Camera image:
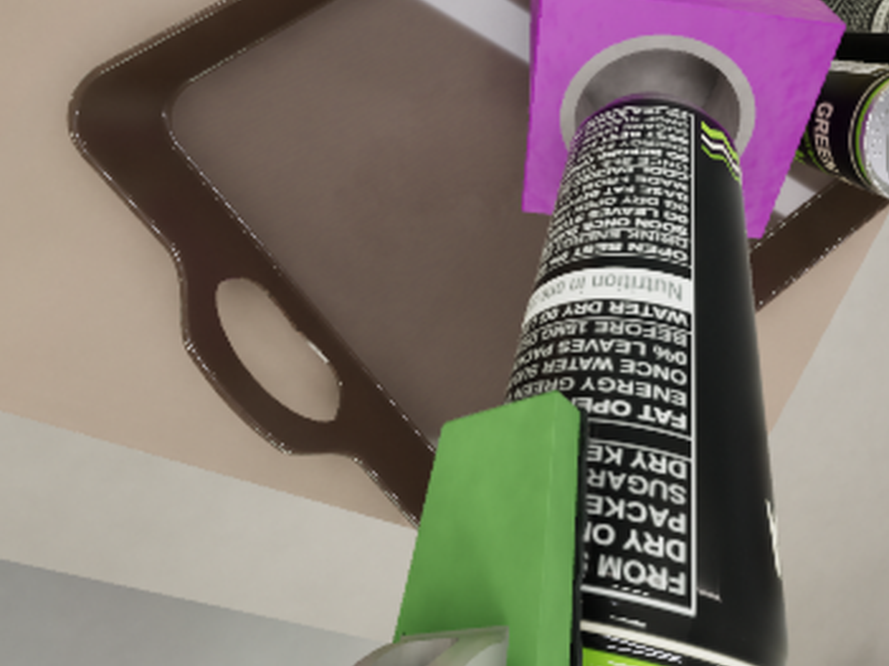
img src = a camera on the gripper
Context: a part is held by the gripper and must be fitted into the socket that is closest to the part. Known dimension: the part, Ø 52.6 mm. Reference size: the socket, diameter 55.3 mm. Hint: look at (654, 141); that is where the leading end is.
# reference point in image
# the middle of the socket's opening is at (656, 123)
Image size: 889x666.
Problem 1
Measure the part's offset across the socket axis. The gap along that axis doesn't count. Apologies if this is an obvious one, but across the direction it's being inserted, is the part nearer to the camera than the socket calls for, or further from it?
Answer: further
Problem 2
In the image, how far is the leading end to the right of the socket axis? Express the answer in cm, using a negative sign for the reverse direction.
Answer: -0.17
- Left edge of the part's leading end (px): (589, 142)
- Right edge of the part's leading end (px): (722, 140)
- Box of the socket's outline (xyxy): [574, 49, 740, 186]
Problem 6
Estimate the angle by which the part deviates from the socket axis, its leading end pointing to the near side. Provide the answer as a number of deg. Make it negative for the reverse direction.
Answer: 7
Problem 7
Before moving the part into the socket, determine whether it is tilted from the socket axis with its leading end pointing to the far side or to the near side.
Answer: Near side
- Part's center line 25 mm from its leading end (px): (649, 202)
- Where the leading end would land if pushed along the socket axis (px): (652, 131)
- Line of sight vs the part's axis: 45°
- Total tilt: 12°
